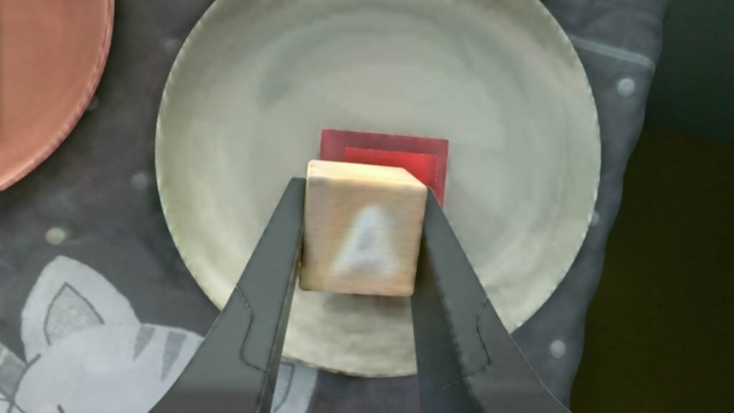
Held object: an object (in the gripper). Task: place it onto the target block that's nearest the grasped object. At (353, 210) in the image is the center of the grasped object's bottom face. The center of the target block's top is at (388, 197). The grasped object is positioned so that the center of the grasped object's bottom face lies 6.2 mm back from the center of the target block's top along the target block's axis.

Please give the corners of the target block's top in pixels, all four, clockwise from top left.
(345, 146), (439, 155), (430, 248), (337, 240)

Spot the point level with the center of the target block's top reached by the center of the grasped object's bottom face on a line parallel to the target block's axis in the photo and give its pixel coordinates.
(352, 209)

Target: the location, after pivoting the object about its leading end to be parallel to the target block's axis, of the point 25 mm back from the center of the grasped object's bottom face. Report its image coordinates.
(353, 214)

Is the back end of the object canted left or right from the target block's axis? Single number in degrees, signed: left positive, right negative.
-4

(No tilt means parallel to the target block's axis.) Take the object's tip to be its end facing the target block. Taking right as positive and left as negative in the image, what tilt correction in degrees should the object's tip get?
4°

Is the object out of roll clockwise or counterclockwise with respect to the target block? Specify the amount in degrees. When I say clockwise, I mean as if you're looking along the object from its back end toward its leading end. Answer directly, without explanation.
0 deg

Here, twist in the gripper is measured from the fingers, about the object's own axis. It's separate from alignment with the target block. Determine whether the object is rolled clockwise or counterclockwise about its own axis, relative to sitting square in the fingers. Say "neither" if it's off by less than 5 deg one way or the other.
neither

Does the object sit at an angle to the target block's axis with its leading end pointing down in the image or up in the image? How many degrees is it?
Up, 12 deg

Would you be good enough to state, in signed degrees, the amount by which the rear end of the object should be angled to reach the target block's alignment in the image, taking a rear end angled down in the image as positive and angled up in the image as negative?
-12°

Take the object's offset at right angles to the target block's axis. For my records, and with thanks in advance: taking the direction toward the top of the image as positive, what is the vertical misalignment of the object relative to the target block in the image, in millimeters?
-4 mm
